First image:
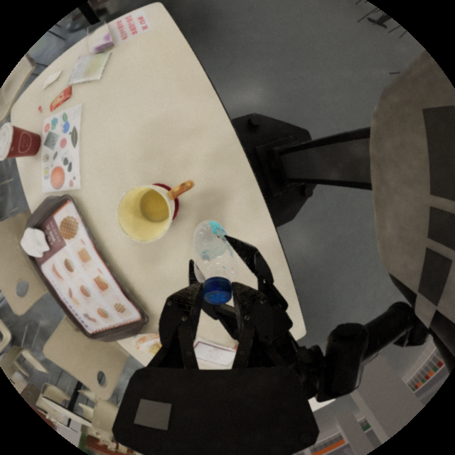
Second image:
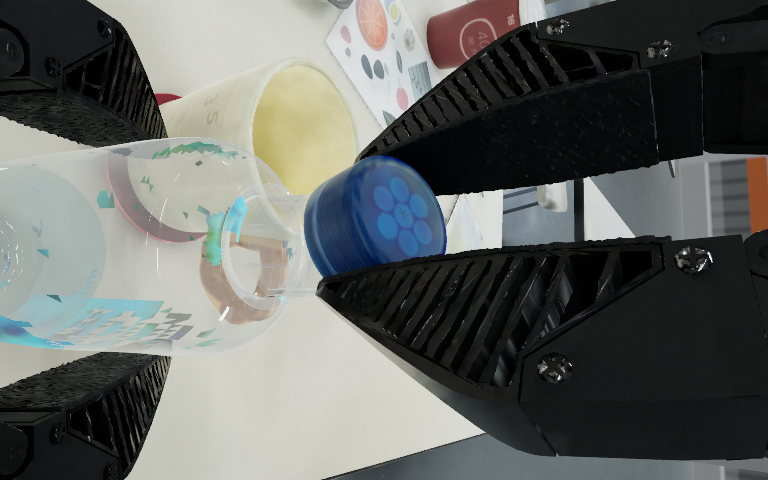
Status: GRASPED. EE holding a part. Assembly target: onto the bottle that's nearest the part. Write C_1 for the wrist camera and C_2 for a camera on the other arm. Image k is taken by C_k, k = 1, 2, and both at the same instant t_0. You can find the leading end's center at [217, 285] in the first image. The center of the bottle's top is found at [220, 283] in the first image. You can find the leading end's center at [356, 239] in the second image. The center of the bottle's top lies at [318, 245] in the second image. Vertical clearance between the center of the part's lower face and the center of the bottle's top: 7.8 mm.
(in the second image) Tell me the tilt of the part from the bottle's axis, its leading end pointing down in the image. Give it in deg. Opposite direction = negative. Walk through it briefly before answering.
Leading end at [356, 239]
10 mm back along its center line: [384, 225]
If it were straight, that would be at [391, 238]
The difference has a component of 12.7 px up in the image
At about 4.36 px/mm, that's 12.7 / 4.36 = 2.9 mm
Its back end leans asin(2.9 / 10) = 17° that way, so its leading end points down in the image
=> 17
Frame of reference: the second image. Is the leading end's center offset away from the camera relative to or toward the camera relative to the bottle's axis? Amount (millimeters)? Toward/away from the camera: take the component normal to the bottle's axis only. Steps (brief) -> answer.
The second image: leading end at [356, 239], bottle at [318, 245]
The first image: leading end at [217, 285], bottle at [220, 283]
Let g be the gap along the axis, d the offset away from the second image's camera, and s the offset downward in the second image
s ≈ -1.3 mm
In the second image it looks 9.1 mm out along the axis: 0.78 g + 0.63 d = 9.1
In the first image it looks 1.0 mm out along the axis: 0.54 g - 0.76 d - 0.37 s = 1.0
Solving: g = 7.8 mm, d = 4.8 mm
=> Away, 4.8 mm
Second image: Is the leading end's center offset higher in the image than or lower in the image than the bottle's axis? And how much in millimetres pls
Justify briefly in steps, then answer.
Leading end at [356, 239], bottle at [318, 245]
Gap along the axis ≈ 7.8 mm
Pushed straight on, it lands at [330, 239]
Its miss has a component of 5.4 px up in the image
Scale that way ≈ 4.09 px/mm
Offset = 5.4 / 4.09 = 1.3 mm
=> Higher, 1.3 mm
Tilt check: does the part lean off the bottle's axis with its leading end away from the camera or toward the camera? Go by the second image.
Away
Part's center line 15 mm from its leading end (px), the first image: [217, 296]
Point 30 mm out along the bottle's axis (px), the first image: [223, 299]
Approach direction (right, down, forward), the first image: [-0.16, -0.25, 0.96]
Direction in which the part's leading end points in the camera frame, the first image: [-0.04, -0.57, 0.82]
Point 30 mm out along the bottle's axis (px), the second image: [429, 243]
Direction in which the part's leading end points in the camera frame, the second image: [-0.67, 0.31, 0.68]
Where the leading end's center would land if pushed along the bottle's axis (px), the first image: [216, 281]
